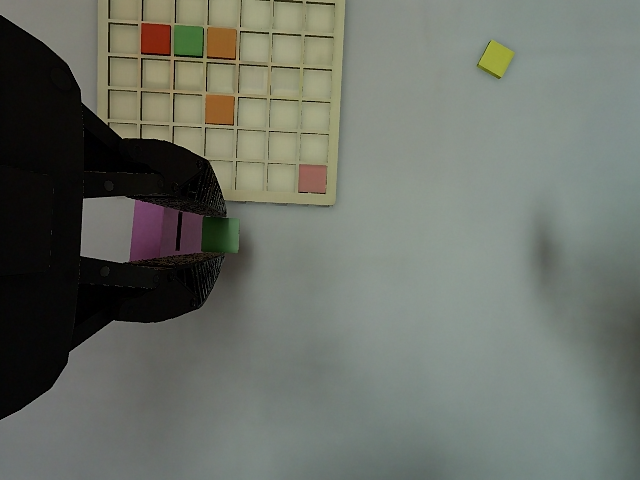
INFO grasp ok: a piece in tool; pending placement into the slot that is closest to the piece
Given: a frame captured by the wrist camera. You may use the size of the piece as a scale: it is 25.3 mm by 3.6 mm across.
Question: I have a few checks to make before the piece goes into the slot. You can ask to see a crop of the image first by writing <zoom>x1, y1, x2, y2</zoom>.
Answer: <zoom>150, 170, 270, 290</zoom>
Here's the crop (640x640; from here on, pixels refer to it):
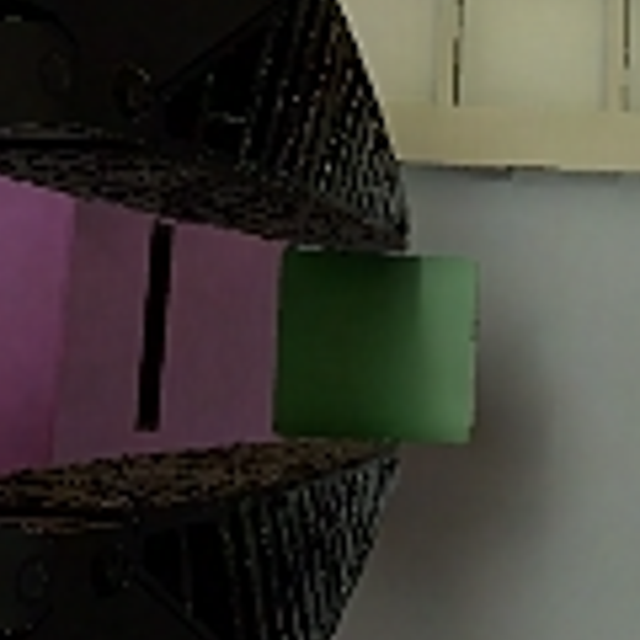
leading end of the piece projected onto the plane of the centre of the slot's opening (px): (113, 333)
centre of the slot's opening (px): (155, 326)
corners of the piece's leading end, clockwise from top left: (280, 246), (287, 248), (279, 433), (271, 435)

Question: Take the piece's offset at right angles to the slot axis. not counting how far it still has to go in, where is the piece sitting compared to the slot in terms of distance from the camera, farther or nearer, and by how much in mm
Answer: nearer, 11.2 mm

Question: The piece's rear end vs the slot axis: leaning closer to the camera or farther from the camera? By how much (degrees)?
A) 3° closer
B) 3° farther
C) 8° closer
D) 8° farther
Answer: D

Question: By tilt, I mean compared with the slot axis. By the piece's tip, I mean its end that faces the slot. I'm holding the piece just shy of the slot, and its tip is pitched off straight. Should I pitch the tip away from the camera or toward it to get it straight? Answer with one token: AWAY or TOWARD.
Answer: AWAY
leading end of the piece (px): (280, 341)
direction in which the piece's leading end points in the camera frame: [-0.99, -0.05, -0.16]
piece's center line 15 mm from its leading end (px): (395, 347)
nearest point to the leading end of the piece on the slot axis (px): (312, 333)
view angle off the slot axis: 64°

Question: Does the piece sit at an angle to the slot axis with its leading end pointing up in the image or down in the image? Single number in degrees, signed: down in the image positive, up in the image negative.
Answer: 0

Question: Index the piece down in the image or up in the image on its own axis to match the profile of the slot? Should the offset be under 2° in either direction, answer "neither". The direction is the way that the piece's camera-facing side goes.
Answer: up
